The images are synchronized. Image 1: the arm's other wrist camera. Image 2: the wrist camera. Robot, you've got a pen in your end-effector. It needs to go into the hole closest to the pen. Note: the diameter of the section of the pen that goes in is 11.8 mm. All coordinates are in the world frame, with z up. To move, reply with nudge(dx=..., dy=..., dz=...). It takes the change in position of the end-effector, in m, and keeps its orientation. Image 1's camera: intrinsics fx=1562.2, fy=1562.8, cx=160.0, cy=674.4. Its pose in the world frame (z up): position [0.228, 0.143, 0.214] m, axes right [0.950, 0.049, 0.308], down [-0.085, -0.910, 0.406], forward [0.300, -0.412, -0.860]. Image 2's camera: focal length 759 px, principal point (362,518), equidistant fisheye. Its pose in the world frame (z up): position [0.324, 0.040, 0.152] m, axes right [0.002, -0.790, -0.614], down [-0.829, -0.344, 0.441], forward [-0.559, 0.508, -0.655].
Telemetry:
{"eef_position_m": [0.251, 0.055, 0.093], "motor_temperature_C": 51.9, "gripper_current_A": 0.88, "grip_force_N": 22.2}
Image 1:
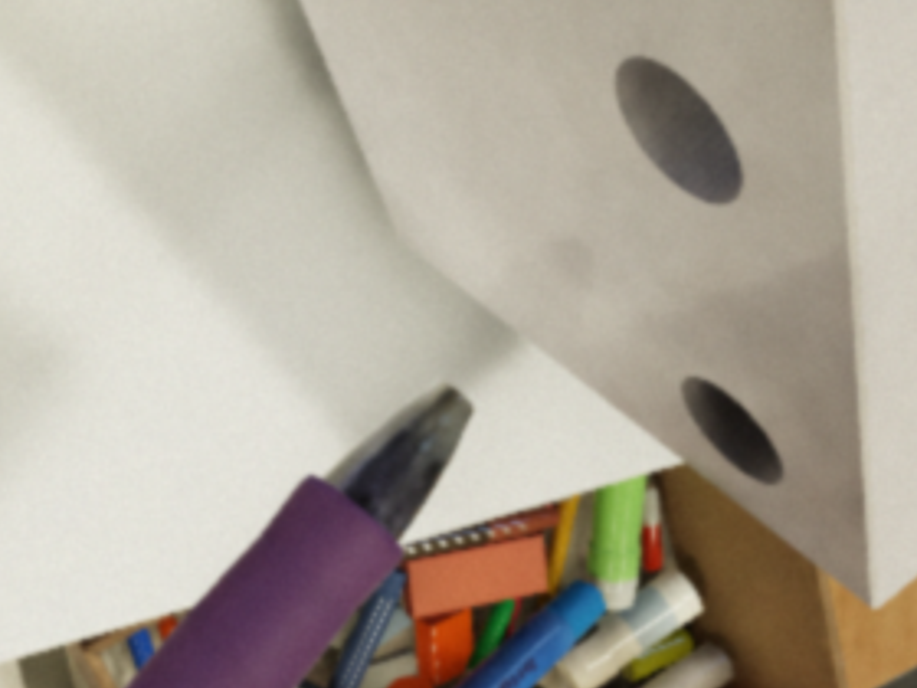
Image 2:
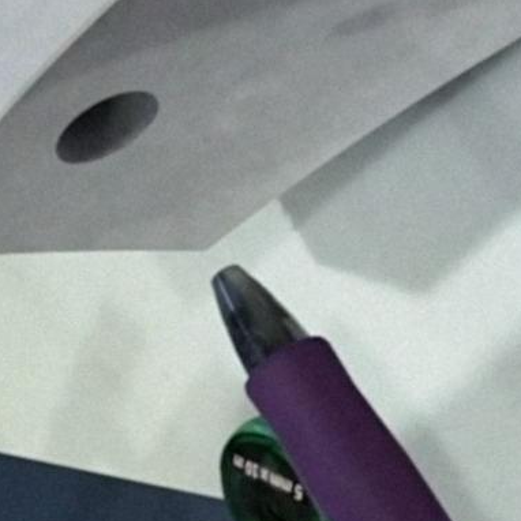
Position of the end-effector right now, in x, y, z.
[0.251, 0.055, 0.093]

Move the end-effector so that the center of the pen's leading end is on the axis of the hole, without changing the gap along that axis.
nudge(dx=-0.004, dy=0.005, dz=0.000)
